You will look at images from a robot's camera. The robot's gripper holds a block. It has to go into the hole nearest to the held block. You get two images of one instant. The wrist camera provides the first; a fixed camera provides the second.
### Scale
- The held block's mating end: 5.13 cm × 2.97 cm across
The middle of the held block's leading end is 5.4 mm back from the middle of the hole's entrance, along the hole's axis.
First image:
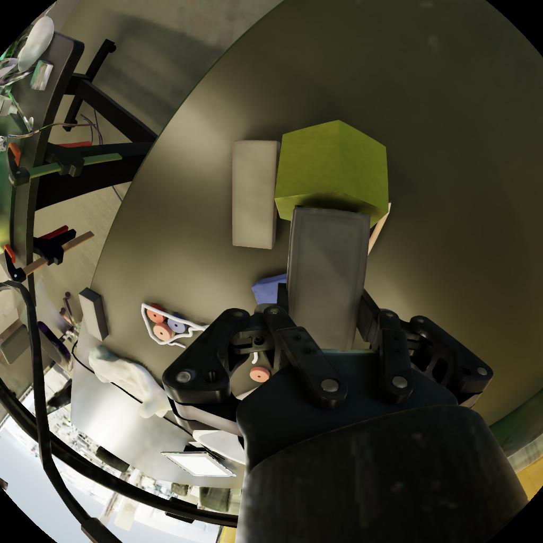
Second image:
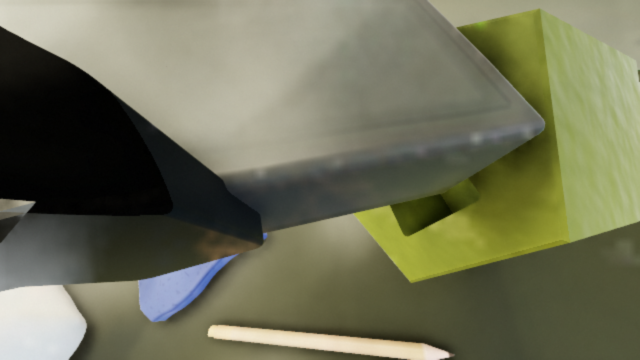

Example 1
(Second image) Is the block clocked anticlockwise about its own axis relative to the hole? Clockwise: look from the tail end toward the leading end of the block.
no

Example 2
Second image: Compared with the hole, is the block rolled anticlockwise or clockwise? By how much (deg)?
clockwise, 6°

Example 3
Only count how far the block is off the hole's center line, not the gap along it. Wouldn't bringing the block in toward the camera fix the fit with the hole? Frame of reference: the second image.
No

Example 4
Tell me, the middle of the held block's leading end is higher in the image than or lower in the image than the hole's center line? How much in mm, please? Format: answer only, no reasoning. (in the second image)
higher, 20.7 mm

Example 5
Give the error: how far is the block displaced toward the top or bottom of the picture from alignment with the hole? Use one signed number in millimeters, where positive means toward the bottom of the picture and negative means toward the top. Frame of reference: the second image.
-20.7 mm

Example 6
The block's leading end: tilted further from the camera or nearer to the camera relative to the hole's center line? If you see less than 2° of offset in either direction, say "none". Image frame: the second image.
nearer

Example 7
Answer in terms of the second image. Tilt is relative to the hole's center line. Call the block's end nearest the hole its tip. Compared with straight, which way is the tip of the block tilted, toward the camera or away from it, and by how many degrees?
Toward the camera, 8°
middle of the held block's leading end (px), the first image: (329, 211)
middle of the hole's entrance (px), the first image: (329, 215)
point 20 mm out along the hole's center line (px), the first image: (327, 239)
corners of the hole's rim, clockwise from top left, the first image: (294, 204), (367, 213), (357, 224), (295, 217)
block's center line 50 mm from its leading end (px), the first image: (322, 283)
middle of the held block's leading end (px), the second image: (433, 95)
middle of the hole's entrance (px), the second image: (399, 158)
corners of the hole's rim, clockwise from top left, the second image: (394, 79), (482, 197), (405, 239), (358, 138)
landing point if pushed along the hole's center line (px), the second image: (447, 97)
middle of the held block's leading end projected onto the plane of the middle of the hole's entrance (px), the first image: (329, 203)

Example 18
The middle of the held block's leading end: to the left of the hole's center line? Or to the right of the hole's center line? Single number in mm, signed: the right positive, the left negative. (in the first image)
0.0
